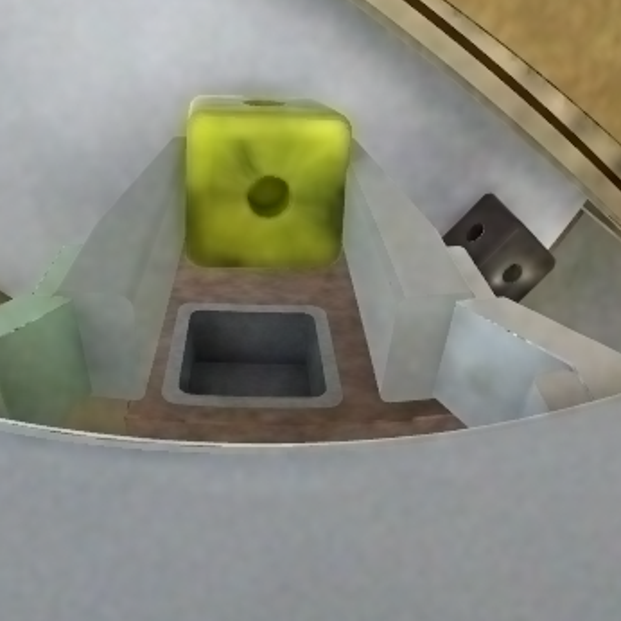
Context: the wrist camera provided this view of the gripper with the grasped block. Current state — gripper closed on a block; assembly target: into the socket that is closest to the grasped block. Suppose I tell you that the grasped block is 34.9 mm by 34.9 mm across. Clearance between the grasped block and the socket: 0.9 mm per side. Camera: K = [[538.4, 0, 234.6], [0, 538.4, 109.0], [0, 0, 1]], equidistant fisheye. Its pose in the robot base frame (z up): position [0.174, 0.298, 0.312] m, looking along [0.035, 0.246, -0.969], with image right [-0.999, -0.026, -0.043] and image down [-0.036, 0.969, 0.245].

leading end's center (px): (257, 243)
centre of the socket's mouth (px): (252, 350)
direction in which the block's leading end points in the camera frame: [-0.04, 0.99, 0.14]
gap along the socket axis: 31.9 mm
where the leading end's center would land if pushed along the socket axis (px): (251, 343)

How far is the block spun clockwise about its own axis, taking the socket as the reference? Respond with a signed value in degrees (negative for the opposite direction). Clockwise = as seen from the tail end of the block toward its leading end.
-5

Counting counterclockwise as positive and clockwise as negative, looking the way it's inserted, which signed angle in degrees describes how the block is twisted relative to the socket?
5°

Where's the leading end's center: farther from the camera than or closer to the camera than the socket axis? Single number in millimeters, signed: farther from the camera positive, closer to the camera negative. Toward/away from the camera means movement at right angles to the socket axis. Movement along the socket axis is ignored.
3.0

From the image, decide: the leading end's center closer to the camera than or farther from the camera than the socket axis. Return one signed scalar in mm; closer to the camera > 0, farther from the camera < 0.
-3.0

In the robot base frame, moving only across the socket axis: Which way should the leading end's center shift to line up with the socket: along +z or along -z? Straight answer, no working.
+z

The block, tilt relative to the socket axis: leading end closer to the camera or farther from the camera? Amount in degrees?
closer, 6 degrees

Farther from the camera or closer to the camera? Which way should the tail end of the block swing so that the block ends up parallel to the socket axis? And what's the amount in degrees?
closer, 6 degrees

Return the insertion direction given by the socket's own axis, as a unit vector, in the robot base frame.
[0.00, 1.00, 0.00]

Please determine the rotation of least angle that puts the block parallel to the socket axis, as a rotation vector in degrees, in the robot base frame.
[-6, 0, 0]

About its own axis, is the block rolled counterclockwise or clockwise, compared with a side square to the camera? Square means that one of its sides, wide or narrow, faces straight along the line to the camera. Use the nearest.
counterclockwise

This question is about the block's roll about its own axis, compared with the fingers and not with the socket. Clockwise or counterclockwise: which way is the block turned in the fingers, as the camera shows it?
counterclockwise

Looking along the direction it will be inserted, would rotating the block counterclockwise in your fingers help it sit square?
No
